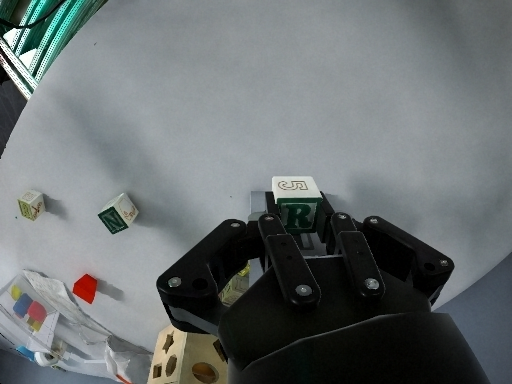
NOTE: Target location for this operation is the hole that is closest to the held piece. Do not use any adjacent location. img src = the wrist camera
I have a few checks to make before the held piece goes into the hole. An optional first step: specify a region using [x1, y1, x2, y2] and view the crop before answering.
[240, 160, 340, 260]
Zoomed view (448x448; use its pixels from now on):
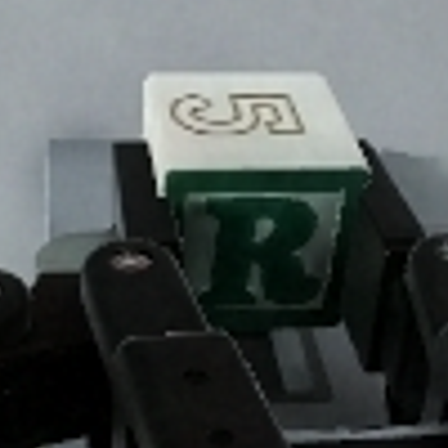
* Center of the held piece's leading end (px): [234, 274]
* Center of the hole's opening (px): [210, 332]
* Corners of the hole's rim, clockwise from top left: [115, 279], [281, 280], [315, 391], [125, 393]
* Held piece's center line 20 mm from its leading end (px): [245, 173]
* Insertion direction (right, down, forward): [-0.03, 0.88, 0.48]
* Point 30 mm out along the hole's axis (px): [229, 183]
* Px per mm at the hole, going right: 5.8
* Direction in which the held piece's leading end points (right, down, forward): [0.00, 0.87, 0.50]
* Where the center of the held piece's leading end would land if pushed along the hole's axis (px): [226, 328]
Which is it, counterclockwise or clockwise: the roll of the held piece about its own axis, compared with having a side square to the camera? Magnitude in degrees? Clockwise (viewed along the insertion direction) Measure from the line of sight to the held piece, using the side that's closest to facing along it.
12° counterclockwise
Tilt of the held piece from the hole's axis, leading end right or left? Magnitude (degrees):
1° right
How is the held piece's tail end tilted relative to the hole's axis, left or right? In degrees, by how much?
1° left
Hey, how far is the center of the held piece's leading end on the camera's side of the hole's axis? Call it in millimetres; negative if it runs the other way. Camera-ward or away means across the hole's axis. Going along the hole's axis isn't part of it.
-1.7
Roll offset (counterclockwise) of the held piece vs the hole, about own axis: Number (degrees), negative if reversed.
0
